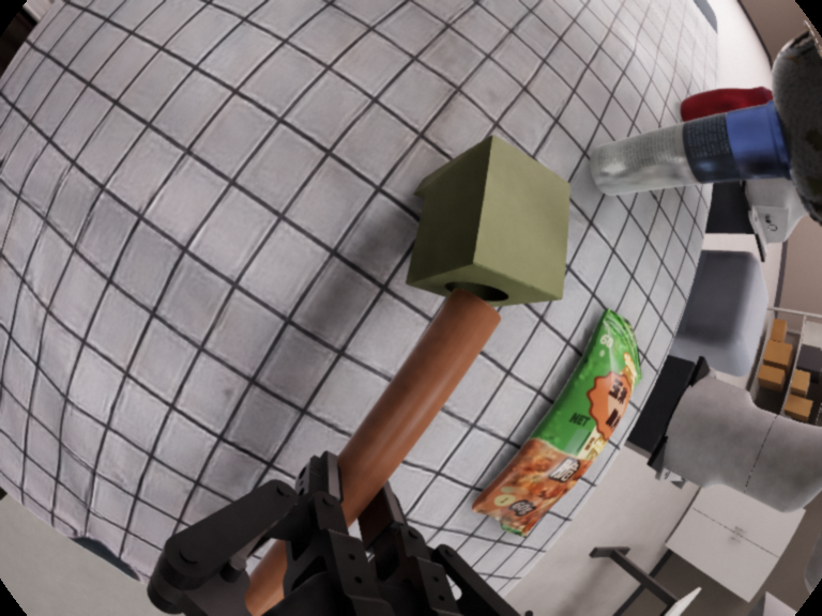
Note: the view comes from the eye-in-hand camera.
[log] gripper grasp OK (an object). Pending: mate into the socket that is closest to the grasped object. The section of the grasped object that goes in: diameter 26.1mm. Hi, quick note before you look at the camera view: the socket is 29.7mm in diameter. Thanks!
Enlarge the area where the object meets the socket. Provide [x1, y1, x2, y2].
[330, 210, 570, 450]
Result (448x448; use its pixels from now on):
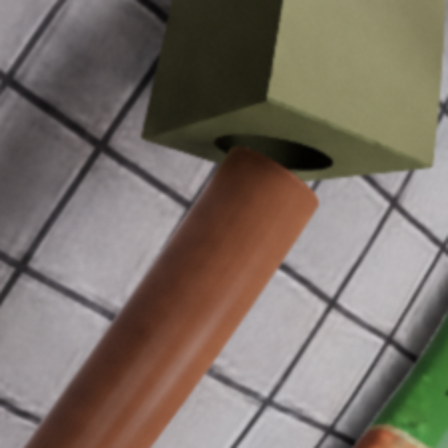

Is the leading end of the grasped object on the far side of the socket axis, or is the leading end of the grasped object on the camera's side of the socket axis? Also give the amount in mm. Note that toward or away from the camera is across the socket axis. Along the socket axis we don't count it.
far side, 2.6 mm

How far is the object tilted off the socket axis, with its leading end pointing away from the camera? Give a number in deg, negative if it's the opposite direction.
0

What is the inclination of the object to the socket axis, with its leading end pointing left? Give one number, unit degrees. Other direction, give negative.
-23

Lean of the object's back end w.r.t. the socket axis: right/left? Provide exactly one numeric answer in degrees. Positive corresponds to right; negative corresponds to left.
-23

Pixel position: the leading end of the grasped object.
[277, 174]

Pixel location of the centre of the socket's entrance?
[273, 153]

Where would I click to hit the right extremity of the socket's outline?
[332, 164]

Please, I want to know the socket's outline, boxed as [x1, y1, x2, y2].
[213, 134, 333, 170]

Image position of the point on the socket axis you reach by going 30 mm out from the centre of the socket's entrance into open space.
[250, 274]

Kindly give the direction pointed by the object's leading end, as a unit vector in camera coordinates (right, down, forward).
[0.57, -0.82, 0.07]

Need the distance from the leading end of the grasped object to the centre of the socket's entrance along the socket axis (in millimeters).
4.3 mm

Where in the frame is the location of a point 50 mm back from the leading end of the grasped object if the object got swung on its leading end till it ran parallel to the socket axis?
[236, 375]

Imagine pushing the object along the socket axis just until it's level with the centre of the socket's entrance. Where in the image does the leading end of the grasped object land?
[280, 157]
